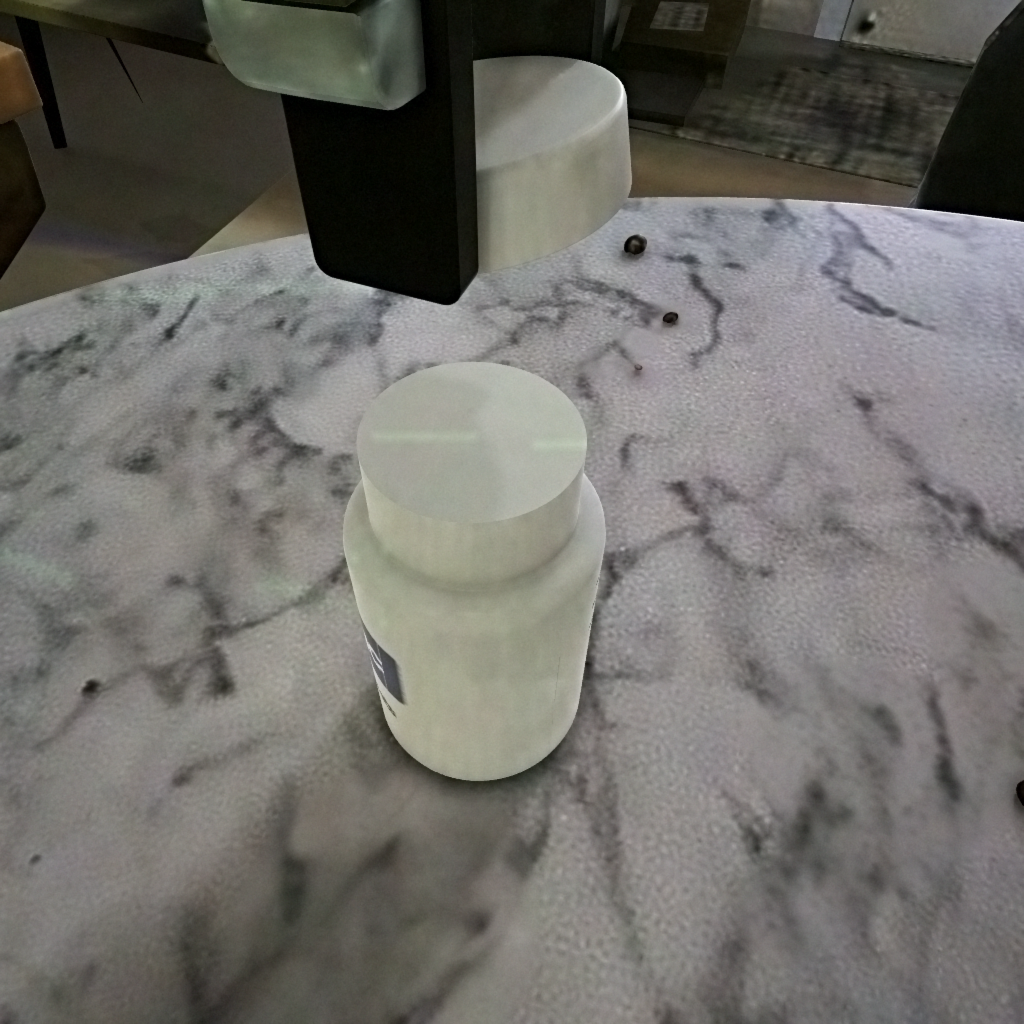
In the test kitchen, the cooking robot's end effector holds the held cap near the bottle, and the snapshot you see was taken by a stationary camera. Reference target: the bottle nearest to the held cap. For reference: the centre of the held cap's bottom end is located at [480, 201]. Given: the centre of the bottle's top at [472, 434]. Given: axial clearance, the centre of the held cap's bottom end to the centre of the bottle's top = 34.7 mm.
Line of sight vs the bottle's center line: 46 deg
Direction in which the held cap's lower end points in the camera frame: [0.15, 0.69, 0.71]
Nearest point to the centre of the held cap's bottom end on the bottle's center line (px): [467, 257]
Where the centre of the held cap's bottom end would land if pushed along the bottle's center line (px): [483, 375]

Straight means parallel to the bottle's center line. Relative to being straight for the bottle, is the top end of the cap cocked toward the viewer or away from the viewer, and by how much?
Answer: Away from the viewer, 4°

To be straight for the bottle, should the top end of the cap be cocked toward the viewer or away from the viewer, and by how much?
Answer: Toward the viewer, 4°

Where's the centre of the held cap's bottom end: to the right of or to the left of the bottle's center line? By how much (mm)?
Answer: 2.1 mm right

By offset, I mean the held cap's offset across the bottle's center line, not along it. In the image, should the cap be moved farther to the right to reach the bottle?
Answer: No

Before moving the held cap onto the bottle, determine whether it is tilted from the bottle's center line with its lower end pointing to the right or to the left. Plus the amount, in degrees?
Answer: 9 deg right

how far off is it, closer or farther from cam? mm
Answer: farther, 16.1 mm
